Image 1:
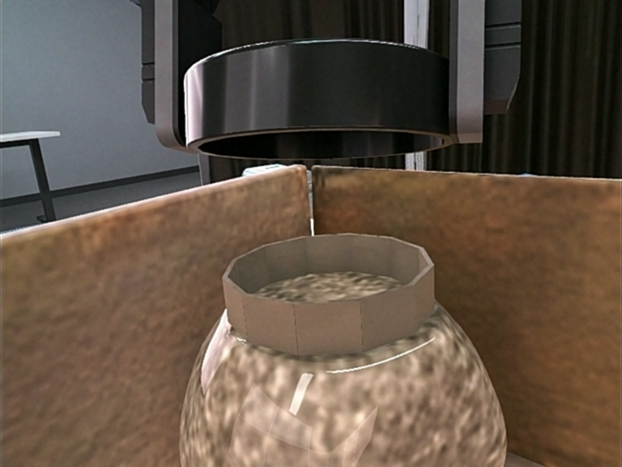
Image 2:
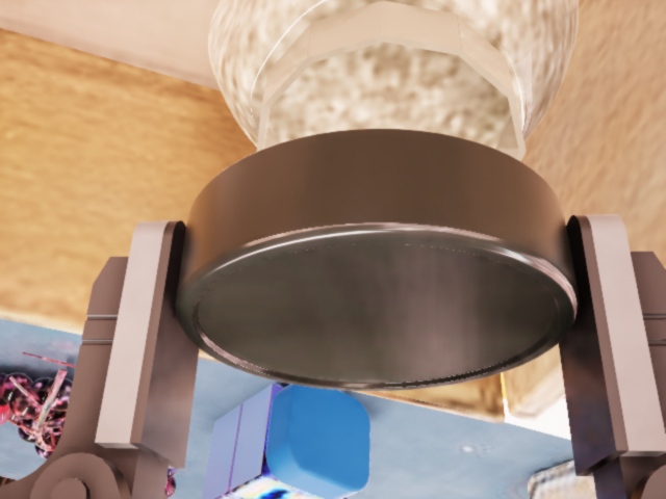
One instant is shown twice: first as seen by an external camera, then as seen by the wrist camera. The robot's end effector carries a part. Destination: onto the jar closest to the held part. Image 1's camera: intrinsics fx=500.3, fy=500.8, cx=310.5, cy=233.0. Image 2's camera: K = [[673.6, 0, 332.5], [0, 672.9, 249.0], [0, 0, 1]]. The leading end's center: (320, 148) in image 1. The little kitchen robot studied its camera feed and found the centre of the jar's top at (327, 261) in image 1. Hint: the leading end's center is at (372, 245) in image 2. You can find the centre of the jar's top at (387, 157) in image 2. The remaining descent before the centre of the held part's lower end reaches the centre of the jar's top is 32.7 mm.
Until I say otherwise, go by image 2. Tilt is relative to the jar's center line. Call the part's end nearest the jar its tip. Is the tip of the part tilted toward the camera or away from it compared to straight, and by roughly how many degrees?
Toward the camera, 13°
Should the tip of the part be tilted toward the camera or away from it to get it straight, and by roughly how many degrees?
Away from the camera, 13°
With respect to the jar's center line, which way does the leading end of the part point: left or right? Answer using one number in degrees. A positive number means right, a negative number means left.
-1
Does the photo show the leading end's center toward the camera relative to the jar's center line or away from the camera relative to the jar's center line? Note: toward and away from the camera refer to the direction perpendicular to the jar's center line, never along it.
toward
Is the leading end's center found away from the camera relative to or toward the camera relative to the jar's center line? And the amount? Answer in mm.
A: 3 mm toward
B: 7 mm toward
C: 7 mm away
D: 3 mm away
B
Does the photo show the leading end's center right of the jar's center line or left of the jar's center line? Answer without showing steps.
left
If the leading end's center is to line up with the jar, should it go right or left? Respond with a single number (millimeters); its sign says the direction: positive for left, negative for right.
-3
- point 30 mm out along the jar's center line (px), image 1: (319, 155)
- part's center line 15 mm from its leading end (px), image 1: (319, 87)
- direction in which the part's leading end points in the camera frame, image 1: [0.02, 1.00, 0.06]
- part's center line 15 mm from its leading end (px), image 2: (374, 323)
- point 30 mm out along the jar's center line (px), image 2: (388, 260)
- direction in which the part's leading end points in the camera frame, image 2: [0.02, -0.87, 0.49]
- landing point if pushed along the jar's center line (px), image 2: (374, 131)
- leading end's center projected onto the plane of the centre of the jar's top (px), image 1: (329, 270)
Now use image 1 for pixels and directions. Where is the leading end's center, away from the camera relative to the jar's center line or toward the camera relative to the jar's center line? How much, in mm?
toward, 8 mm
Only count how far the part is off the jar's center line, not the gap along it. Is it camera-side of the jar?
Yes.
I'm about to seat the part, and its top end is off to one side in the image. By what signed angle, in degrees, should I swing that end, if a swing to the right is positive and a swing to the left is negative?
-3°
